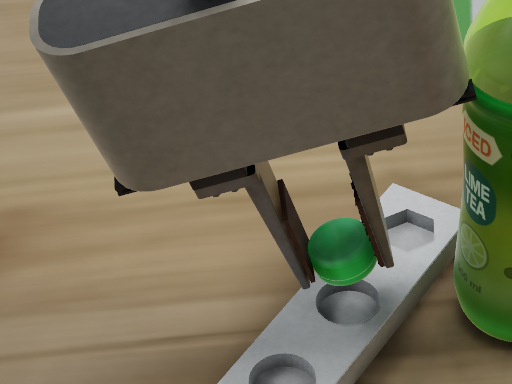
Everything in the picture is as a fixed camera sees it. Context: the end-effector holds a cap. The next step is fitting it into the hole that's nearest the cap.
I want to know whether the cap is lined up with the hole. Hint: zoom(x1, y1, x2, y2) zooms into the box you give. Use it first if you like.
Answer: zoom(270, 210, 430, 370)
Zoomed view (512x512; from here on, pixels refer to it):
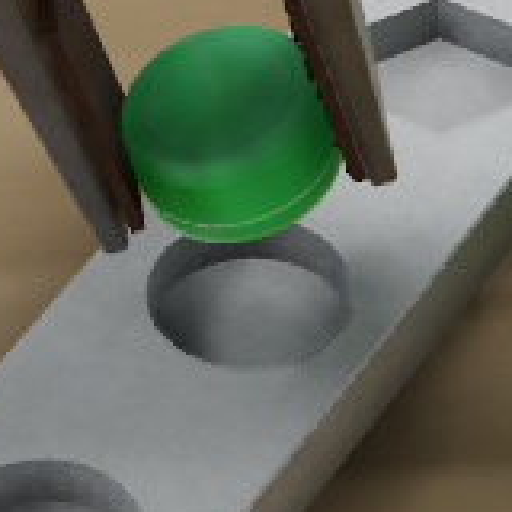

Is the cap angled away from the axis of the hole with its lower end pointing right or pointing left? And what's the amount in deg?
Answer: 14 degrees right

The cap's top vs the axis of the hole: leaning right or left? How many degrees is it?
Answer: 14 degrees left

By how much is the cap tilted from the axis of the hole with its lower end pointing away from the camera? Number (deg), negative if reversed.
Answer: +2

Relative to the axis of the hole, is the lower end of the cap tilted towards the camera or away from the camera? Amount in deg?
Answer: 2 degrees away

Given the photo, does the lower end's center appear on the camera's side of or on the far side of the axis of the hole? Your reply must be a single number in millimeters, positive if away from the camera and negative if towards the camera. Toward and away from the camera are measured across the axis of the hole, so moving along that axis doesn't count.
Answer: -2.6

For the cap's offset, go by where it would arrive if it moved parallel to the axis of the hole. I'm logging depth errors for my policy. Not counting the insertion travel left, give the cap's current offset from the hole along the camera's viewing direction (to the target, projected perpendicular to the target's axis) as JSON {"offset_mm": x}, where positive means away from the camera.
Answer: {"offset_mm": -2.6}

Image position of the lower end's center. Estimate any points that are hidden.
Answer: [245, 165]

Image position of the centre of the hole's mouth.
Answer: [249, 290]

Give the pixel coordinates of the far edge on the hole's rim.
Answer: [245, 216]

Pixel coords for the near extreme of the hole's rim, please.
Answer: [252, 367]

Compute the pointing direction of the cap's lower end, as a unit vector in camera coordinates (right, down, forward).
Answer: [0.31, 0.69, 0.66]

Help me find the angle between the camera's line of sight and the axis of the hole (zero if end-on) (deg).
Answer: 43

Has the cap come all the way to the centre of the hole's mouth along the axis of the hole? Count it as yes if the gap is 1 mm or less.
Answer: No

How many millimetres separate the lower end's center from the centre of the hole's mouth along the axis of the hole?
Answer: 29.0 mm

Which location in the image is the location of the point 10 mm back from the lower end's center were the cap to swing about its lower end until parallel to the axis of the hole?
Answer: [243, 115]

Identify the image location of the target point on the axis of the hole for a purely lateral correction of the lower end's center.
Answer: [243, 152]

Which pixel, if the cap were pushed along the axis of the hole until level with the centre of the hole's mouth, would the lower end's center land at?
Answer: [251, 303]
